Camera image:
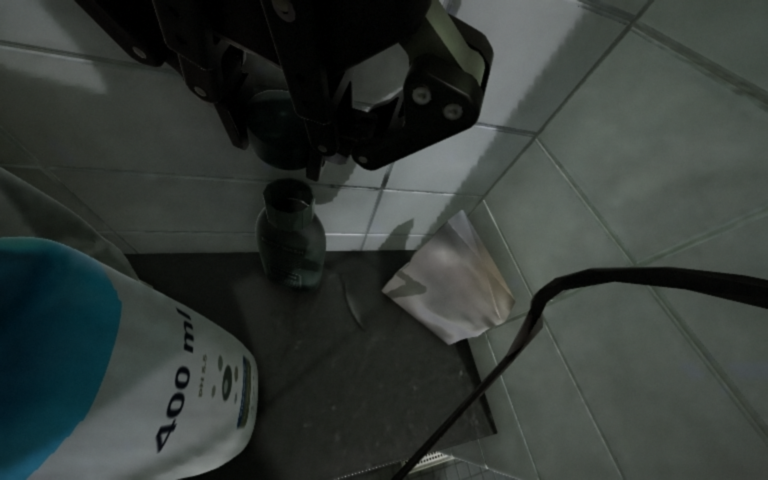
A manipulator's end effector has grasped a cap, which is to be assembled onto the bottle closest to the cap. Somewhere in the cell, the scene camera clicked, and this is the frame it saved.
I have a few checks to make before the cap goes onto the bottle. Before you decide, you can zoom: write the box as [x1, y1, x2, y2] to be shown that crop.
[210, 70, 370, 230]
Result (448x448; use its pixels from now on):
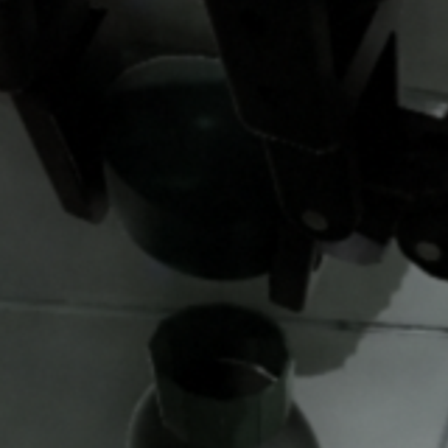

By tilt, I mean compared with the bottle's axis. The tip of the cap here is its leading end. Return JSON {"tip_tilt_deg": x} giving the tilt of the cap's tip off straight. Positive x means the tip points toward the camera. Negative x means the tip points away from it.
{"tip_tilt_deg": -17}

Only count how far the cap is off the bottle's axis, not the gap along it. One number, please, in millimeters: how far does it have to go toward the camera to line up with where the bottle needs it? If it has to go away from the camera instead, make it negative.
+10.9 mm

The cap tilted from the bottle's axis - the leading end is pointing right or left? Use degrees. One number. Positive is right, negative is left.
-2

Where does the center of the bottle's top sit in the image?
(223, 350)

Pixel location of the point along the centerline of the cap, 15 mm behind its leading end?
(209, 161)

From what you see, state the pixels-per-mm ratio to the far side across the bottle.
3.1

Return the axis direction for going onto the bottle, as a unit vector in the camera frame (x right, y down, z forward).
[-0.26, 0.54, 0.80]

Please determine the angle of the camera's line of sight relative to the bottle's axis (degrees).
42°

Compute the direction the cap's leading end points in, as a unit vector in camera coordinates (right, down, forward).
[-0.34, 0.28, 0.90]

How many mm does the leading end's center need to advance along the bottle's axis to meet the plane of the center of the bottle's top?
31.7 mm

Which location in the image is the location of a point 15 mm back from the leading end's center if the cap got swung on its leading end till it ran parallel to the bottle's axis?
(205, 144)

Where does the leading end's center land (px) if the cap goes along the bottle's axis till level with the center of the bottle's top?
(218, 317)

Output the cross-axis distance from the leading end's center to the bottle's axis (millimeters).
10.9 mm
